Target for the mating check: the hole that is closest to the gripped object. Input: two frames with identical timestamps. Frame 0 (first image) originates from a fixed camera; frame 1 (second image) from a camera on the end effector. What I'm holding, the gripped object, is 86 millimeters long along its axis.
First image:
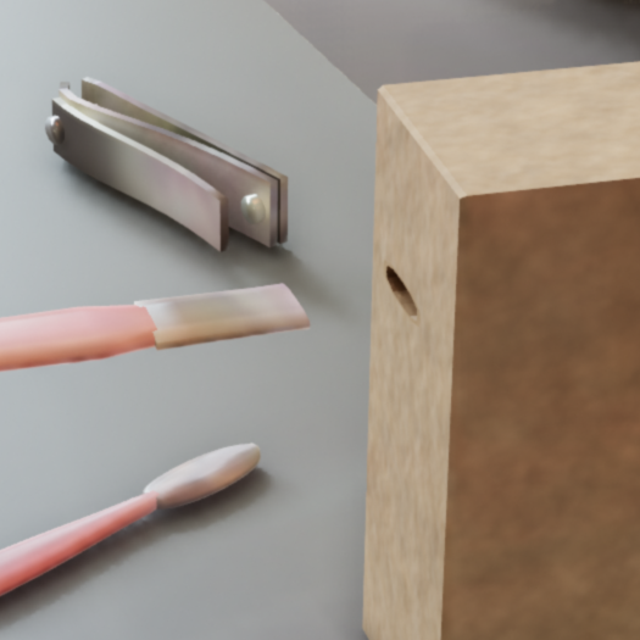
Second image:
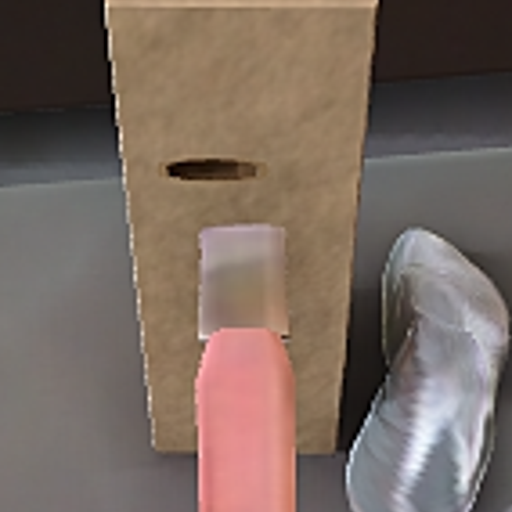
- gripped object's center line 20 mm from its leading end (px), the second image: [244, 380]
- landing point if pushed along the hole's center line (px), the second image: [244, 156]
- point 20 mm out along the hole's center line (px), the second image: [208, 306]
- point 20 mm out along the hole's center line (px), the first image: [198, 316]
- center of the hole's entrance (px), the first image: [401, 292]
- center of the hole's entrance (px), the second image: [212, 170]
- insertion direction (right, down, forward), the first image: [0.94, -0.12, 0.33]
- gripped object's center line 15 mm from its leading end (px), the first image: [140, 325]
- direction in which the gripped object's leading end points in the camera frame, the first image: [0.93, -0.13, 0.34]
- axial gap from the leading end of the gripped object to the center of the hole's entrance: 11 mm
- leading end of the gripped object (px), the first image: [296, 305]
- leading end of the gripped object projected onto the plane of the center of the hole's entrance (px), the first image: [412, 292]
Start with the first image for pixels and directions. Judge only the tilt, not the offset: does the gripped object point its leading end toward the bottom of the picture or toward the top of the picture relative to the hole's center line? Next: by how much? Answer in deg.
0°
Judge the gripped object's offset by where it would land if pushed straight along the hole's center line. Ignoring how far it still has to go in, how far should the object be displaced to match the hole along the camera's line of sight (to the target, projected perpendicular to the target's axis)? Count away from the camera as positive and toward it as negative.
+4 mm
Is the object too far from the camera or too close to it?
Too close to the camera, by 4 mm.
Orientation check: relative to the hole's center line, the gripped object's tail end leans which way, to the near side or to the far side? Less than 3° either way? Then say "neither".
neither
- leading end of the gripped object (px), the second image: [242, 231]
